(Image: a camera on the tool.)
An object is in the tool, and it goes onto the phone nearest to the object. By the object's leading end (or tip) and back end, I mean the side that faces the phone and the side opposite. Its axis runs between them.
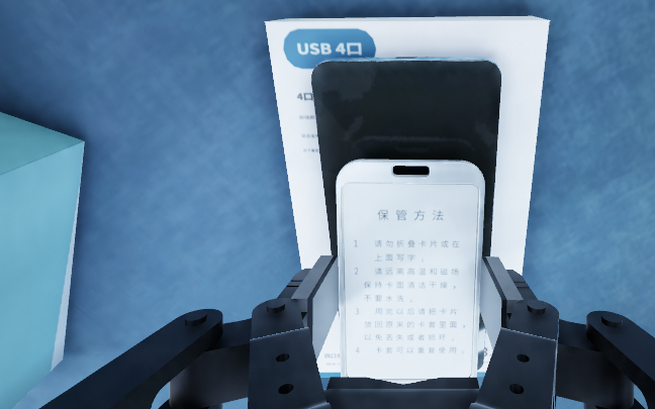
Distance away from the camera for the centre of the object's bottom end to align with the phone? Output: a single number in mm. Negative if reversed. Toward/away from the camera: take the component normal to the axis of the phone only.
-0.6
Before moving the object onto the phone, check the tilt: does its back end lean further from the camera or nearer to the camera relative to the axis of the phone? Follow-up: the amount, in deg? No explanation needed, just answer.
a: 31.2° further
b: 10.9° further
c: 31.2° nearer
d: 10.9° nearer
d
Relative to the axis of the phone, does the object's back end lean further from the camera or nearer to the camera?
nearer
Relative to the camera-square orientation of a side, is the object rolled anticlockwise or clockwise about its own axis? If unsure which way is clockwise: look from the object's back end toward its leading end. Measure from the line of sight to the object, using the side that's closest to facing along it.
anticlockwise
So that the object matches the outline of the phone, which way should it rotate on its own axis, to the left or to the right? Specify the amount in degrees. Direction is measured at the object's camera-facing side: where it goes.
1.5° left
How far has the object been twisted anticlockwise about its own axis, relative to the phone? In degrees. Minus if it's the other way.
-1.5
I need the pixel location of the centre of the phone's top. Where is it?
[410, 243]
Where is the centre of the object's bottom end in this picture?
[410, 275]
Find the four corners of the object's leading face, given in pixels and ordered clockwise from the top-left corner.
[336, 158], [485, 160], [475, 379], [342, 379]
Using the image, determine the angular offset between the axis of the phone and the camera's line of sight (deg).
37.1
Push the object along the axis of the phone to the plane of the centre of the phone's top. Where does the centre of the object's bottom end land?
[411, 244]
